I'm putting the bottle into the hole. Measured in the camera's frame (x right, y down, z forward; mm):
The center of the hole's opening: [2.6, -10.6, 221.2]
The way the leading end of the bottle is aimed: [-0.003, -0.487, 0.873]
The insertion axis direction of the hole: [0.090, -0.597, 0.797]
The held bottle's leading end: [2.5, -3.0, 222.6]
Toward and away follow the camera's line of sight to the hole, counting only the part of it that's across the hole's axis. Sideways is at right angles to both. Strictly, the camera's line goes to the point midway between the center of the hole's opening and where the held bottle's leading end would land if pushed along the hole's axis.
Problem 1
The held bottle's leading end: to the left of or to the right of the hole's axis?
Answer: Right

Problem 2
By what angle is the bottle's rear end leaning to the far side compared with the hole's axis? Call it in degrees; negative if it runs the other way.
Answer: -8

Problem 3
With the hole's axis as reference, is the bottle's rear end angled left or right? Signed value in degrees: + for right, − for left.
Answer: +4

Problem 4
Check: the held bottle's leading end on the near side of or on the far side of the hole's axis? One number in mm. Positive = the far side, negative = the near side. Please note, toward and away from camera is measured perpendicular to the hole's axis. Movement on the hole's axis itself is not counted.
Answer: +7
